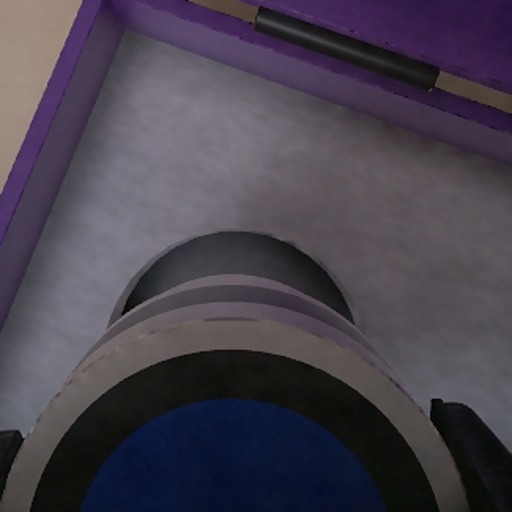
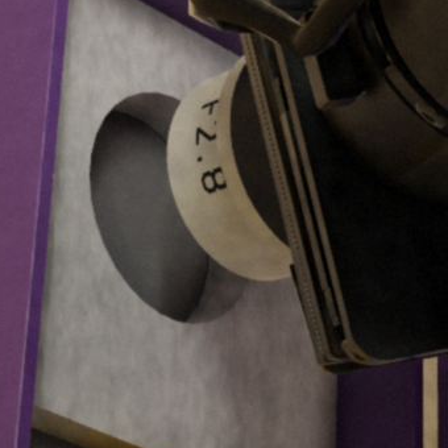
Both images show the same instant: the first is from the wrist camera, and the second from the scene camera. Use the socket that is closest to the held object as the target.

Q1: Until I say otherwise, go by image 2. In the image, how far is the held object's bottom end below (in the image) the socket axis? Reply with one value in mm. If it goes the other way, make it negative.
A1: -1.0
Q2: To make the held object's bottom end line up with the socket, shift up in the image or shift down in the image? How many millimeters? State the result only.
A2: 1.0 mm down
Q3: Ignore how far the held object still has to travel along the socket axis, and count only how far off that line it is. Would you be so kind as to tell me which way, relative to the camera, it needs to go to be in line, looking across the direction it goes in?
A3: Away from the camera
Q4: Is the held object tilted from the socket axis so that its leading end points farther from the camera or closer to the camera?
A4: farther
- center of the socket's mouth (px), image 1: x=235, y=364
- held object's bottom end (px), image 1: x=233, y=414
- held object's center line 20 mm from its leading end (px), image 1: x=233, y=462
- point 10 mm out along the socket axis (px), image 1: x=234, y=372
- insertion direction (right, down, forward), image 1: [0.05, 0.17, 0.98]
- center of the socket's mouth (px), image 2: x=174, y=206
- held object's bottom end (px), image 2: x=248, y=177
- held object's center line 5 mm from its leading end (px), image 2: x=262, y=171
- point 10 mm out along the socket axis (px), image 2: x=205, y=196
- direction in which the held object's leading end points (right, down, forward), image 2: [-0.55, 0.29, 0.78]
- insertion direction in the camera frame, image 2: [-0.65, 0.29, 0.70]
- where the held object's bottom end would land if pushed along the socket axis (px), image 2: x=162, y=206
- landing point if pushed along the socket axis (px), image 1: x=234, y=386
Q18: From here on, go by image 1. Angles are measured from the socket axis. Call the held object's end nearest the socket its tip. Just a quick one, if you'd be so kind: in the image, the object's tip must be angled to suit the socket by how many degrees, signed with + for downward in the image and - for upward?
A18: +8°
